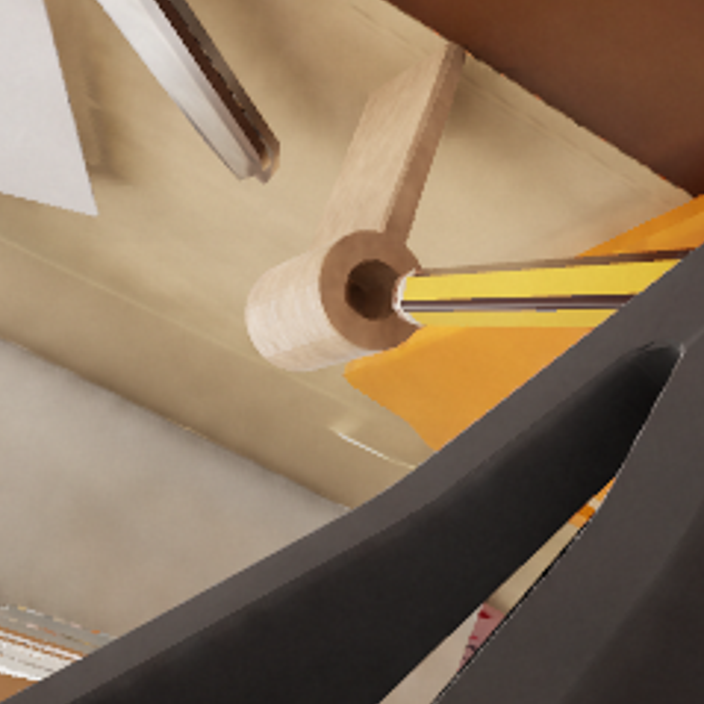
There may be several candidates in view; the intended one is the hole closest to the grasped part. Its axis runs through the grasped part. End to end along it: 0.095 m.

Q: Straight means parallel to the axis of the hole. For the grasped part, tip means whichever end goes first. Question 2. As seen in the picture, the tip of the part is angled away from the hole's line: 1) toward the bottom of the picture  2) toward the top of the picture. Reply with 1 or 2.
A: 2
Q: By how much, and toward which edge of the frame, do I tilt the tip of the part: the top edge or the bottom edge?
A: 7° toward the bottom edge
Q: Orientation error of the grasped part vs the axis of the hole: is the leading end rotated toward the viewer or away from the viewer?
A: Away
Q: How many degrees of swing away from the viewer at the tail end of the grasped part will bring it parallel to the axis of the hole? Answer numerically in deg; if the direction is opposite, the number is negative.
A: +6
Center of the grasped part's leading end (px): (412, 297)
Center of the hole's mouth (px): (374, 289)
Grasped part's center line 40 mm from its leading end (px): (592, 291)
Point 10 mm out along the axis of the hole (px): (411, 276)
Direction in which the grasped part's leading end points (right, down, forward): [-0.46, -0.02, 0.89]
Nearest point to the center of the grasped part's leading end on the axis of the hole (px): (406, 278)
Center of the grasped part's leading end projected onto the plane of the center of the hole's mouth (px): (380, 307)
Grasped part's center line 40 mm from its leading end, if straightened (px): (611, 232)
